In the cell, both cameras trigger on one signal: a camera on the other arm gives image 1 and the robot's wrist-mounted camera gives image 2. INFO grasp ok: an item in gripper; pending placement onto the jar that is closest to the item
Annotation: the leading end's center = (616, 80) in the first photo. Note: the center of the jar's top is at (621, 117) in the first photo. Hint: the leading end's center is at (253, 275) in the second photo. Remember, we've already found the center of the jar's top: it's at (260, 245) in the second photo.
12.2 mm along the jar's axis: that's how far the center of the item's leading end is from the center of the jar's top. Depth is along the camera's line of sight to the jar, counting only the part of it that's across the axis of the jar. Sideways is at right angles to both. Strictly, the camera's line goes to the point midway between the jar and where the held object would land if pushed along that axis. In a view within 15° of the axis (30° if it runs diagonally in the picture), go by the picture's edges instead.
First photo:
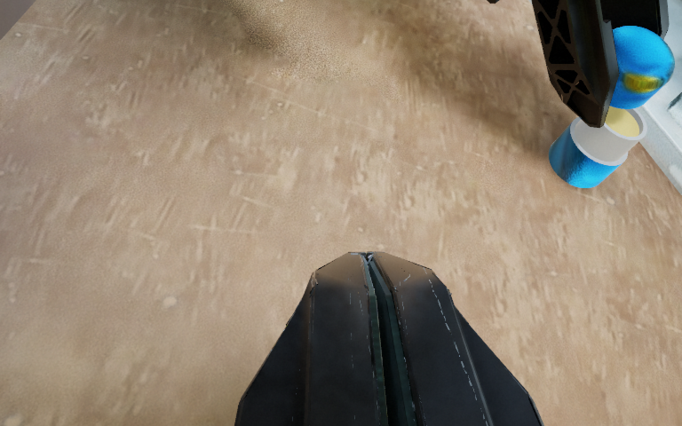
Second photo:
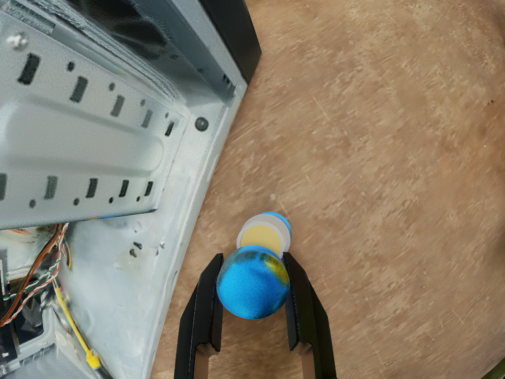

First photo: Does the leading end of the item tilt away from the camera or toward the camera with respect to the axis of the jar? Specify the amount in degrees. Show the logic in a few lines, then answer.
Leading end at (616, 80)
10 mm back along its center line: (628, 66)
If it were straight, that would be at (630, 64)
The difference has a component of 2.4 px toward the camera
At about 1.25 px/mm, that's 2.4 / 1.25 = 1.9 mm
Its back end leans asin(1.9 / 10) = 11° that way, so its leading end points away from the camera
Answer: 11 degrees away
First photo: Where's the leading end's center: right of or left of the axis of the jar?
left
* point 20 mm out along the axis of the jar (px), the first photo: (650, 88)
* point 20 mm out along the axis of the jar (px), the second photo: (253, 254)
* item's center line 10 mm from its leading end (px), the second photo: (253, 282)
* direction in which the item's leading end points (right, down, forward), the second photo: [0.00, 0.03, 1.00]
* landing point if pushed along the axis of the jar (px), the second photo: (257, 268)
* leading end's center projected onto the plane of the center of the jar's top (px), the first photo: (599, 98)
